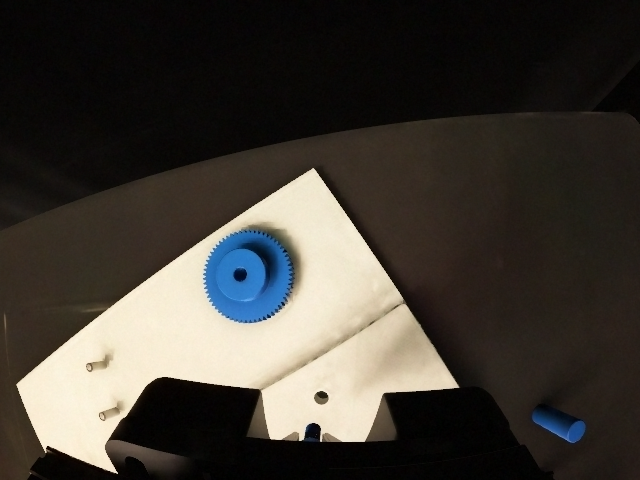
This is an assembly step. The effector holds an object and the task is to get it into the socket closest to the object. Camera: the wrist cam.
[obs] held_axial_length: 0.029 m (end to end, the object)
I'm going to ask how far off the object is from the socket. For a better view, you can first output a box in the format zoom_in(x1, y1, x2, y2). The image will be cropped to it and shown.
zoom_in(280, 370, 380, 470)
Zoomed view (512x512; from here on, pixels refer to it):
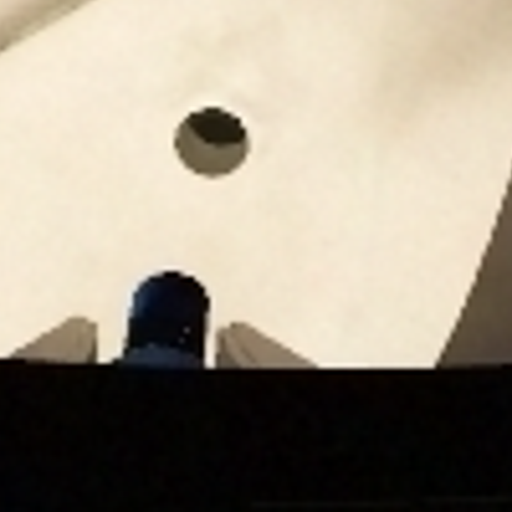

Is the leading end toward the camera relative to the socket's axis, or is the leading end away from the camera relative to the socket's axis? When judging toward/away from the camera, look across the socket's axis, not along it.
away

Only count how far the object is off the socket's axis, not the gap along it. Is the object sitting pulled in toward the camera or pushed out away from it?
Pushed out away from the camera, 10.2 mm.

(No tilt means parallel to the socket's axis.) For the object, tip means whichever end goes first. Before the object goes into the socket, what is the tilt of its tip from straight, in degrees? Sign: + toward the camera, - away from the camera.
+6.2°

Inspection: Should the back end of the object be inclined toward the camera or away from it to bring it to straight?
The back end should be inclined 6.2° toward the camera.
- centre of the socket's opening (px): (212, 142)
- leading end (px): (171, 301)
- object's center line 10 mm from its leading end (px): (165, 347)
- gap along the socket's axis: 28.9 mm
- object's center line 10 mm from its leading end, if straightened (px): (160, 336)
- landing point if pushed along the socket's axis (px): (196, 219)
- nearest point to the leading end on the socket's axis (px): (188, 215)
